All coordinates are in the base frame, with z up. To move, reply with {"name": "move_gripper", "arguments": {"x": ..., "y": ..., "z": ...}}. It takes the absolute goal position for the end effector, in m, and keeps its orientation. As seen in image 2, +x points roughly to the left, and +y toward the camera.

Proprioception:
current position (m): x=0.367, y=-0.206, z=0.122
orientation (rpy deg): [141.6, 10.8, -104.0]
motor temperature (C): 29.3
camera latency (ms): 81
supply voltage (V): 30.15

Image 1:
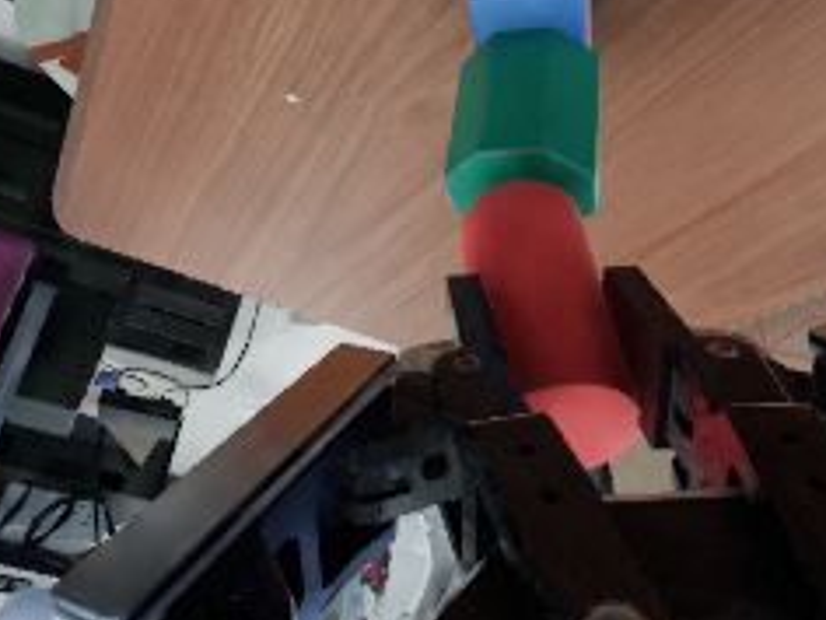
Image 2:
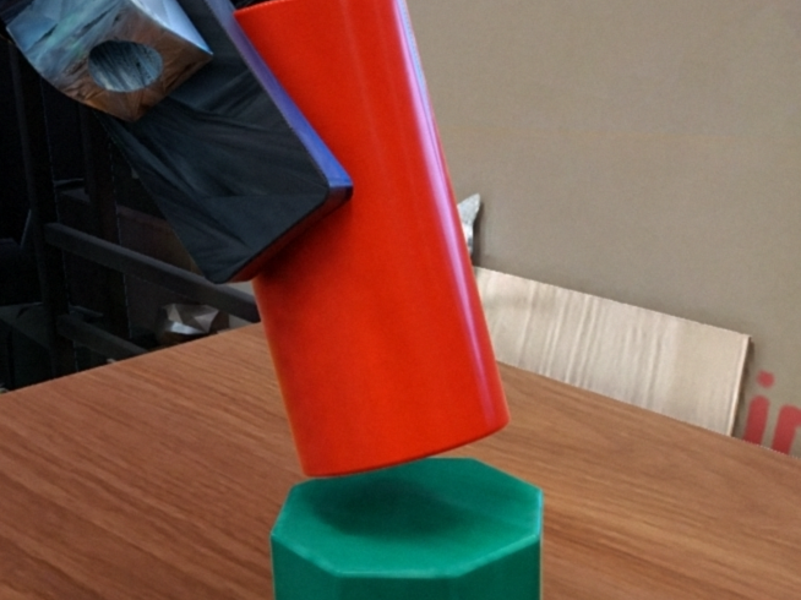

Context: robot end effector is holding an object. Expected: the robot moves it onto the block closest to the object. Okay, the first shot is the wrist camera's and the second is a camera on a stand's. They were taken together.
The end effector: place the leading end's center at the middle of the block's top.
{"name": "move_gripper", "arguments": {"x": 0.367, "y": -0.206, "z": 0.113}}
